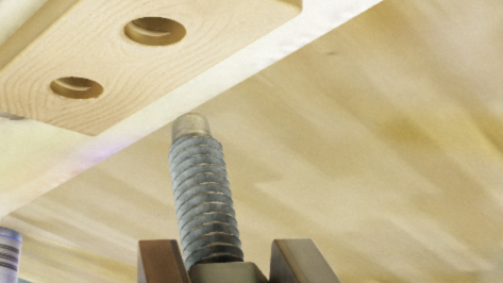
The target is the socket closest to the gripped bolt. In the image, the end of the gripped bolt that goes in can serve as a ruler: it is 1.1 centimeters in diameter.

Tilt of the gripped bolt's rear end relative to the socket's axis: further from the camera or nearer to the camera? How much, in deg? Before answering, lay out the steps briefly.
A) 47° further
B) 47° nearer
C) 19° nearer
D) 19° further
If it were straight, the gripped bolt would be seen about 67° from end-on
It's seen about 48° from end-on
Its rear end leans 67 - 48 = 19° nearer to the camera, so its leading end points further from the camera
=> C
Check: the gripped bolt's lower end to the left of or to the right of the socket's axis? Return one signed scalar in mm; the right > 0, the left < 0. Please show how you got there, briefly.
Leading end at (189, 124), socket at (154, 32)
Gap along the axis ≈ 20.8 mm
Pushed straight in, it lands at (195, 36)
Its miss has a component of 40.8 px to the right
Scale that way ≈ 4.63 px/mm
Offset = 40.8 / 4.63 = 8.8 mm
=> 8.8
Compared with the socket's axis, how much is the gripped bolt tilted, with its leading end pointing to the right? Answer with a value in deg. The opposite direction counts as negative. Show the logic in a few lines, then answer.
Leading end at (189, 124)
30 mm back along its center line: (209, 238)
If it were straight, that would be at (181, 261)
The difference has a component of 24.8 px to the right
At about 5.13 px/mm, that's 24.8 / 5.13 = 4.8 mm
Its rear end leans asin(4.8 / 30) = 9° that way, so its leading end points to the left
=> -9
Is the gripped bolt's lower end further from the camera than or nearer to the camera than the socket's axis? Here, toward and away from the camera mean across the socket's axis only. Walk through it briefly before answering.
Leading end at (189, 124), socket at (154, 32)
Gap along the axis ≈ 20.8 mm
Pushed straight in, it lands at (195, 36)
Its miss has a component of 2.5 px further from the camera
Scale that way ≈ 2.21 px/mm
Offset = 2.5 / 2.21 = 1.1 mm
=> further
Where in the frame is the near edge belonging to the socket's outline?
(155, 17)
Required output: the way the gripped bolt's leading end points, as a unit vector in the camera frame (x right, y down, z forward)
[-0.02, -0.80, 0.61]
